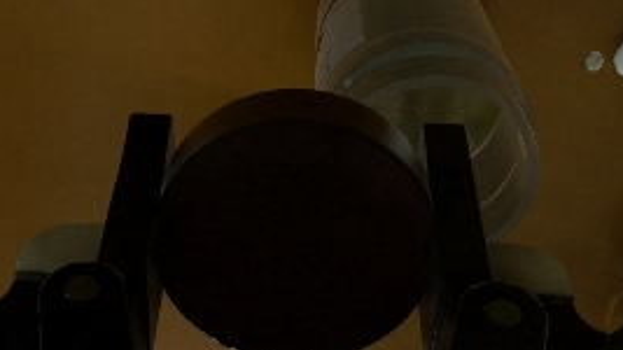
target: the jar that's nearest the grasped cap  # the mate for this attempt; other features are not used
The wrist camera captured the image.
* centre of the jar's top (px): x=431, y=174
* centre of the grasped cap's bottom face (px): x=294, y=211
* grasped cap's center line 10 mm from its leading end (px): x=294, y=244
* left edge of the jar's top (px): x=323, y=183
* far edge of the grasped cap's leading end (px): x=308, y=320
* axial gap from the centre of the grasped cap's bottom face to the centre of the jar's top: 17.5 mm
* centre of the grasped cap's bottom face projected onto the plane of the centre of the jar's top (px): x=297, y=163
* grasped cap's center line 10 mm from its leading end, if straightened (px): x=293, y=243
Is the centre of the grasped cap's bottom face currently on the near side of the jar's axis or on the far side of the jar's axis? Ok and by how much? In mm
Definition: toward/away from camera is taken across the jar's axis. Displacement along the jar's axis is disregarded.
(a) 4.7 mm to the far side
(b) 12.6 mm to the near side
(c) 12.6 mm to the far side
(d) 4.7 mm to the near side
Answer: d
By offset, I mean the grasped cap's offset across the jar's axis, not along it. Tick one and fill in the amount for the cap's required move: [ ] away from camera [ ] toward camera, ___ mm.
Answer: Away from camera, 4.7 mm
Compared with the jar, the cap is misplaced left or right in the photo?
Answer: Left
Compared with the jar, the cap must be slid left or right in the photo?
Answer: Right
